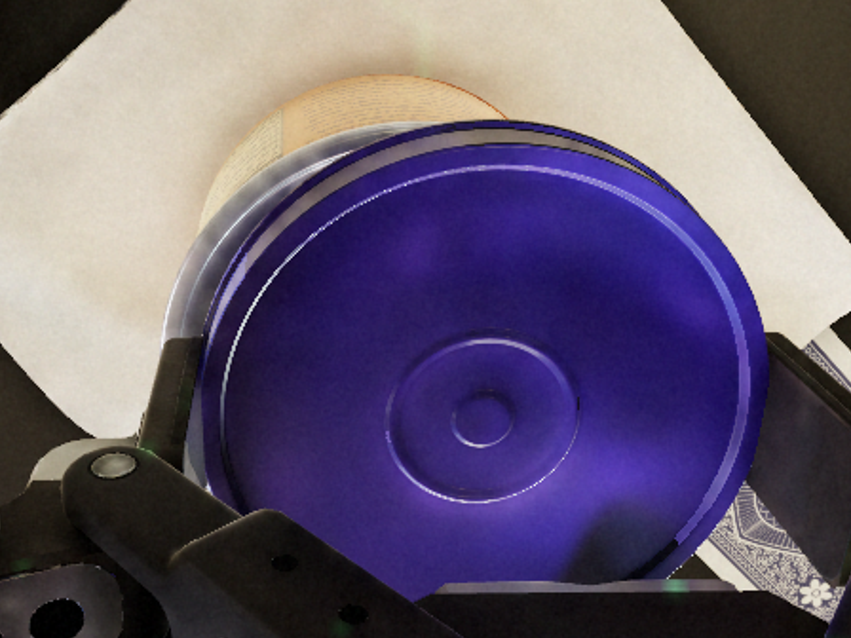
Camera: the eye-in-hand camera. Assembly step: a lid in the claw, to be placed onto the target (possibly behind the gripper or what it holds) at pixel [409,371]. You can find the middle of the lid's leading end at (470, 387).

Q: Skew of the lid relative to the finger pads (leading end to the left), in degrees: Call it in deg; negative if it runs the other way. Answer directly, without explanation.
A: 0

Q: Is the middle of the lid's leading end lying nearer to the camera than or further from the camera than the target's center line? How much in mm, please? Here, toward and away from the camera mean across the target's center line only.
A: Nearer, 0.5 mm

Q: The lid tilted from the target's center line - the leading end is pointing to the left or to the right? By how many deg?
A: 0°

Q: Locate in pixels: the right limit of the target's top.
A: (657, 296)

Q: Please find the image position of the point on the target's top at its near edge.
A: (333, 135)

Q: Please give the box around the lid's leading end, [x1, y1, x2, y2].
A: [198, 118, 740, 607]

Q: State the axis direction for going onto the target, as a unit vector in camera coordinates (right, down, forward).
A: [-0.02, -0.36, 0.93]

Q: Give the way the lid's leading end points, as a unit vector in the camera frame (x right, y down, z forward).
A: [-0.03, -0.36, 0.93]

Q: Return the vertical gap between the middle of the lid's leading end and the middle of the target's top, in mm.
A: 12.5 mm

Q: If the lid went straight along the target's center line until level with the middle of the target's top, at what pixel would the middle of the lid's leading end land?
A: (457, 354)
